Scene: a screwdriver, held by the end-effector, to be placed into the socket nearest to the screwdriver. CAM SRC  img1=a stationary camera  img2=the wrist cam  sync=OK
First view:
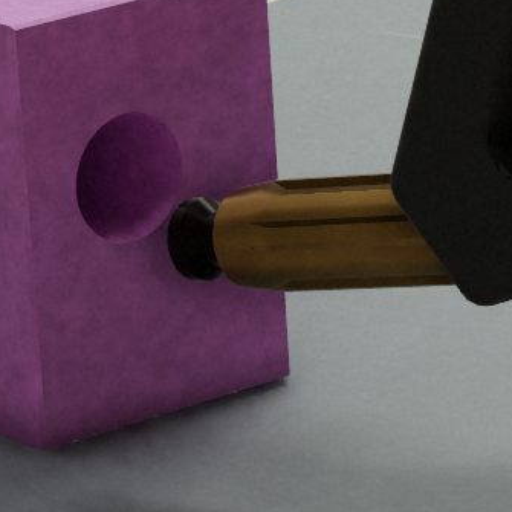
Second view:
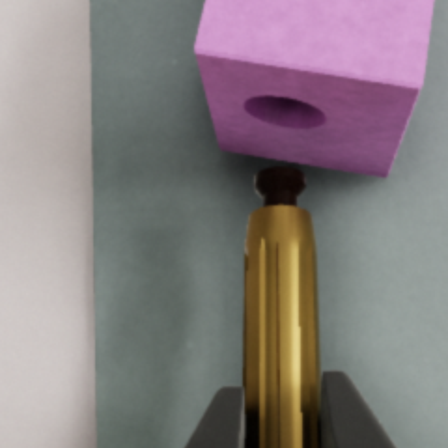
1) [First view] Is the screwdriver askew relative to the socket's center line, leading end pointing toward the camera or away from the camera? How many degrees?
Toward, 5°

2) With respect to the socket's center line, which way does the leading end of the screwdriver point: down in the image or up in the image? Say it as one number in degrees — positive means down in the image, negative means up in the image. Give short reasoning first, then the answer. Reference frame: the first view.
Leading end at (193, 239)
20 mm back along its center line: (350, 232)
If it were straight, that would be at (326, 281)
The difference has a component of 54.0 px up in the image
At about 10.81 px/mm, that's 54.0 / 10.81 = 5.0 mm
Its back end leans asin(5.0 / 20) = 14° that way, so its leading end points down in the image
So: 14

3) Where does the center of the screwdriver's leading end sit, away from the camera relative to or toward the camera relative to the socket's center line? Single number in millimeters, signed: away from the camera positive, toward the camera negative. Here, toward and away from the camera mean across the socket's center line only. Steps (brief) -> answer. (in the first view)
The first view: leading end at (193, 239), socket at (129, 177)
The second view: leading end at (279, 176), socket at (284, 112)
Let g be the gap along the axis, d the offset away from the first view's camera, and s the offset downward in the first view
s ≈ 3.9 mm
In the first view it looks 7.6 mm out along the axis: 0.63 g + 0.78 d = 7.6
In the second view it looks 9.8 mm out along the axis: 0.94 g + 0.13 d + 0.32 s = 9.8
Solving: g = 8.7 mm, d = 2.7 mm
So: 2.7
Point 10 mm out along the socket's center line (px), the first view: (192, 196)
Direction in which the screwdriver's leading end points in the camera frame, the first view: [-0.69, 0.04, 0.72]
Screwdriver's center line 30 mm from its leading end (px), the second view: (282, 375)
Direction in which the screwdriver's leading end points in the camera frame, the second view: [0.00, -0.85, 0.52]
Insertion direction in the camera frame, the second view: [0.18, -0.92, 0.35]
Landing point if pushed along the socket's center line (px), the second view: (289, 124)
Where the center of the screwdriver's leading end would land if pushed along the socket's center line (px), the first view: (138, 222)

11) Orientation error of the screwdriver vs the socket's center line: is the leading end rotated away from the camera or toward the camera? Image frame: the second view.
Away

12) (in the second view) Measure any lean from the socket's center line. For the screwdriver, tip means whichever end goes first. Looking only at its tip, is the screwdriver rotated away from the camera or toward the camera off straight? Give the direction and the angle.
Away from the camera, 12°
